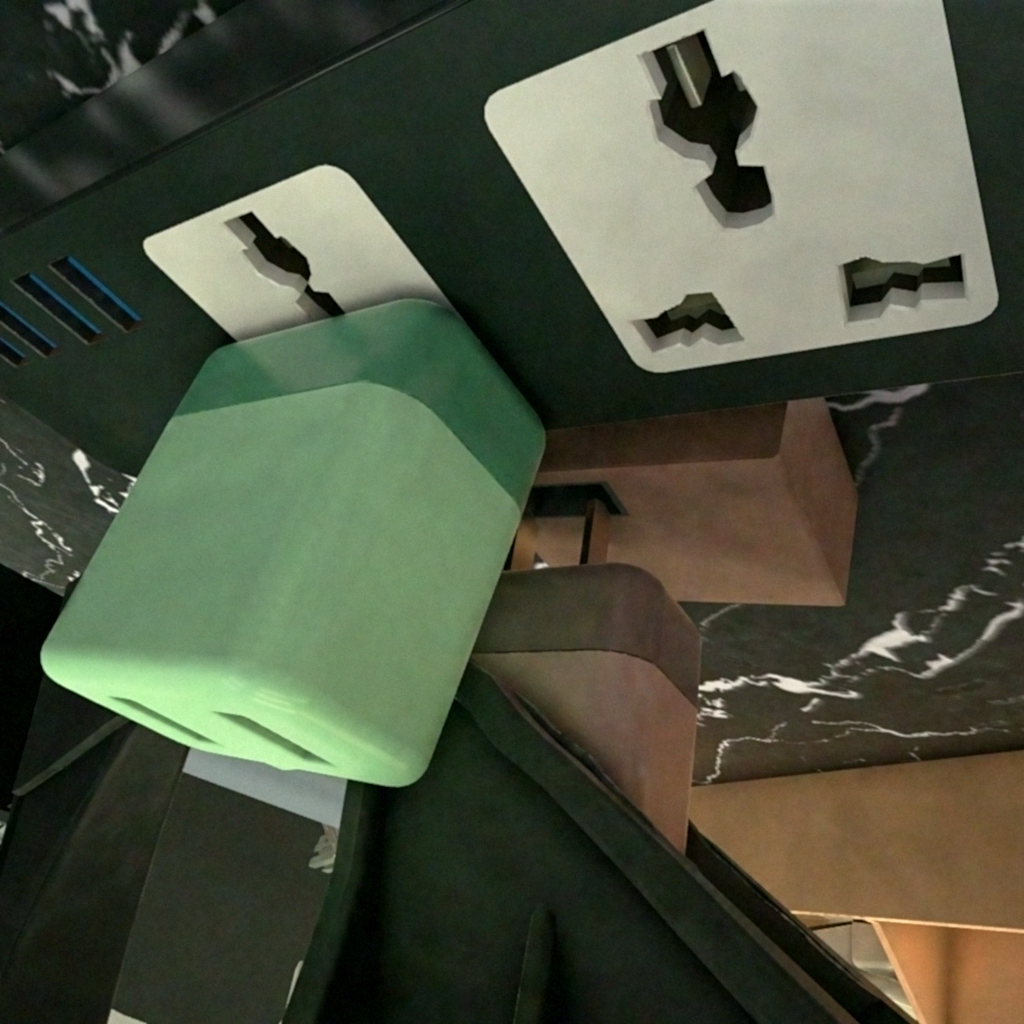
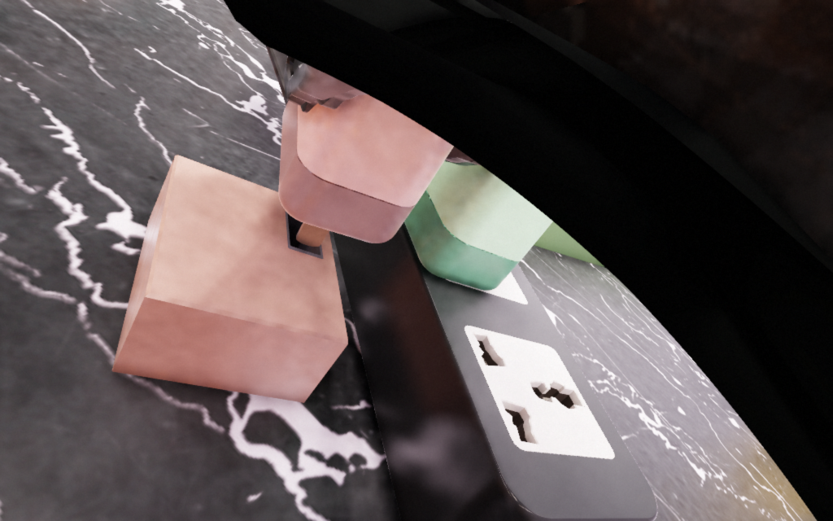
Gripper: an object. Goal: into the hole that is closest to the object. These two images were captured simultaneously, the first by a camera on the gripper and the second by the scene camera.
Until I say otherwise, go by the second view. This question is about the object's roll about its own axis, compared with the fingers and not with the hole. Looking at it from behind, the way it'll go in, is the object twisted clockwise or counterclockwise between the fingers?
clockwise
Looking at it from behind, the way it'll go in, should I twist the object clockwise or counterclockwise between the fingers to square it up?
counterclockwise
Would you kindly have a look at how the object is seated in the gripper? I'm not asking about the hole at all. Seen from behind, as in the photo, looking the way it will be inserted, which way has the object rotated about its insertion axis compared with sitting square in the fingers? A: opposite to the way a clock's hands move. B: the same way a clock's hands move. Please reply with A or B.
B
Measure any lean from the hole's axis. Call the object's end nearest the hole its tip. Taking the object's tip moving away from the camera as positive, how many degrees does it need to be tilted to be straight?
-7°
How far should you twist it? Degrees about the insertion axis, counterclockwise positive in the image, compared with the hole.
+2
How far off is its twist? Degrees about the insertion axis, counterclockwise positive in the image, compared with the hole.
-2
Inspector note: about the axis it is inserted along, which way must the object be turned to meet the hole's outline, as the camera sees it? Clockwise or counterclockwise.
counterclockwise
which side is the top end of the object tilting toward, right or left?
left
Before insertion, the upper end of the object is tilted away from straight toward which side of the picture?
Left
